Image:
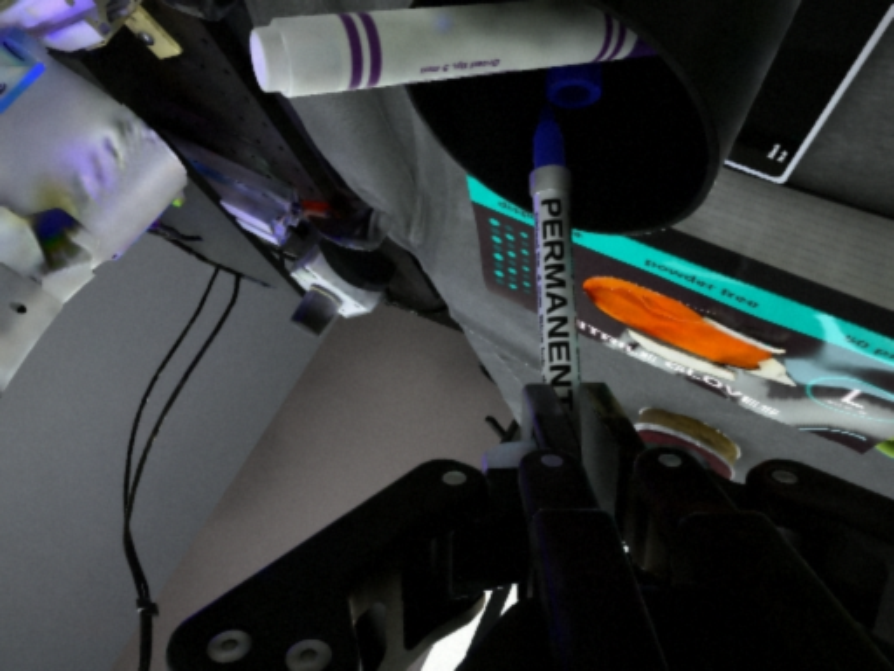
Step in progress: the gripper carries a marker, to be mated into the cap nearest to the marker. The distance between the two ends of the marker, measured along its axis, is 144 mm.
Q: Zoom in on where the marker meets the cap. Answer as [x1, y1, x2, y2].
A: [440, 40, 620, 220]
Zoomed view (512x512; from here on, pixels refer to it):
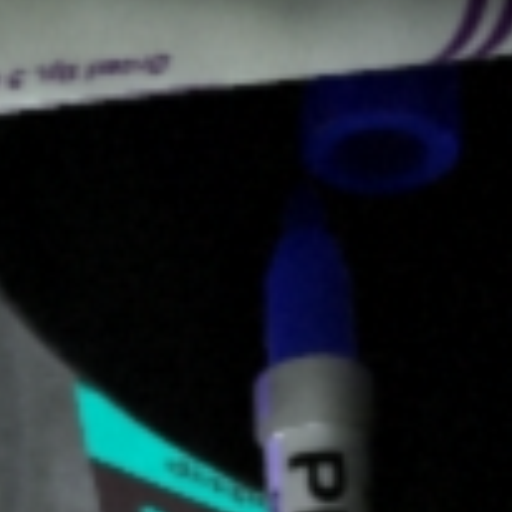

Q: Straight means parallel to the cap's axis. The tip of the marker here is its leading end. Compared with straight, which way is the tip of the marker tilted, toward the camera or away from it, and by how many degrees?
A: Away from the camera, 6.0°

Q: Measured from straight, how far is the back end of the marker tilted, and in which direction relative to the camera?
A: 6.0°, toward the camera
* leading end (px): [302, 184]
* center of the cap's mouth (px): [378, 155]
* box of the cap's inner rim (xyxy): [331, 130, 426, 179]
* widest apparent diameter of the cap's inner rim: 95 px
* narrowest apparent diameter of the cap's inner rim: 49 px
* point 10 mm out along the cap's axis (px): [373, 246]
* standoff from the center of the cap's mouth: 0.33 cm
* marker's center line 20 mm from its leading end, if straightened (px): [292, 369]
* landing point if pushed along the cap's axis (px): [304, 154]
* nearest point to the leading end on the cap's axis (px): [376, 185]
